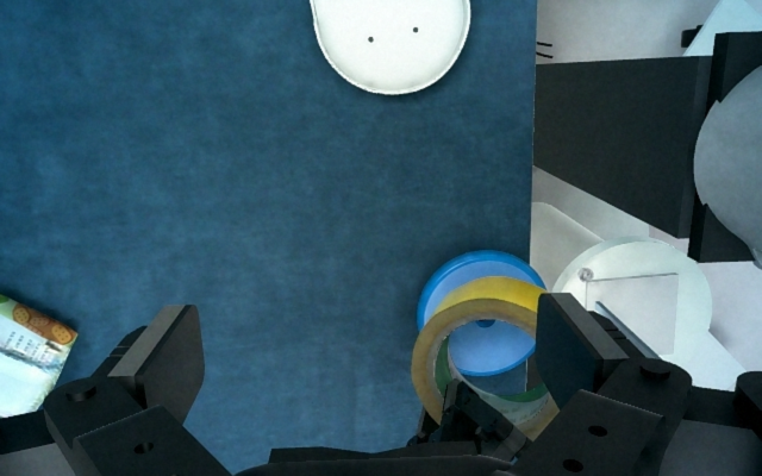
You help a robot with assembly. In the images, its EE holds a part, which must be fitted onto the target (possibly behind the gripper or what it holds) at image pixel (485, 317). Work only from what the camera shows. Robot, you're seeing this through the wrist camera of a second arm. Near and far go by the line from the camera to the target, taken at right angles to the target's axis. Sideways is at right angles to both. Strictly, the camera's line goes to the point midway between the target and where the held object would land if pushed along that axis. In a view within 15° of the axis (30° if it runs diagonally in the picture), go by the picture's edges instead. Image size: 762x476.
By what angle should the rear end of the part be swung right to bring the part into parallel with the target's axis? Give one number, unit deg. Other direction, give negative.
+18
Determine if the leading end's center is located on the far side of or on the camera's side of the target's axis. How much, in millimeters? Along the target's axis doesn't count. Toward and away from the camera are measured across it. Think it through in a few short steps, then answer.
Leading end at (500, 347), target at (485, 317)
Gap along the axis ≈ 50.6 mm
Pushed straight on, it lands at (485, 318)
Its miss has a component of 0.2 px away from the camera
Scale that way ≈ 1.16 px/mm
Offset = 0.2 / 1.16 = 0.2 mm
Final answer: 0.2 mm to the far side
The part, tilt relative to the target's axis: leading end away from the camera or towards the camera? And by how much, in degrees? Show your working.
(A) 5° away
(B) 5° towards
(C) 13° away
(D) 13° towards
Leading end at (500, 347)
30 mm back along its center line: (494, 364)
If it were straight, that would be at (511, 367)
The difference has a component of 8.9 px towards the camera
At about 1.36 px/mm, that's 8.9 / 1.36 = 6.5 mm
Its rear end leans asin(6.5 / 30) = 13° that way, so its leading end points away from the camera
Final answer: C
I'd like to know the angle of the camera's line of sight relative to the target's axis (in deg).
27
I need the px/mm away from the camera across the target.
1.2
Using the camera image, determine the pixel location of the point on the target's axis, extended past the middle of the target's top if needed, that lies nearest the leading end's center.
(501, 346)
